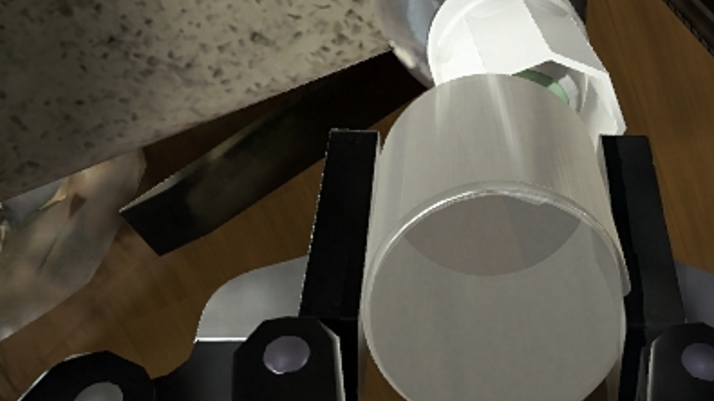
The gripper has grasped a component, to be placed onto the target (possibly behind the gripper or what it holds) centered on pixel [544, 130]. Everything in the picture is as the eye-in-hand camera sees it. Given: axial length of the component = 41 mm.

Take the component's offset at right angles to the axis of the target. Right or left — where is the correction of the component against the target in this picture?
Right
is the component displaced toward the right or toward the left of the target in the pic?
toward the left
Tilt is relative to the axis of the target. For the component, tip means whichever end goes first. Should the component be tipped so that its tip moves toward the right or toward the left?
Its tip should move toward the left.
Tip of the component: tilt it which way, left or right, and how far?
5° to the left
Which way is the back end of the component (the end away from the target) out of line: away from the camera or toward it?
Toward it
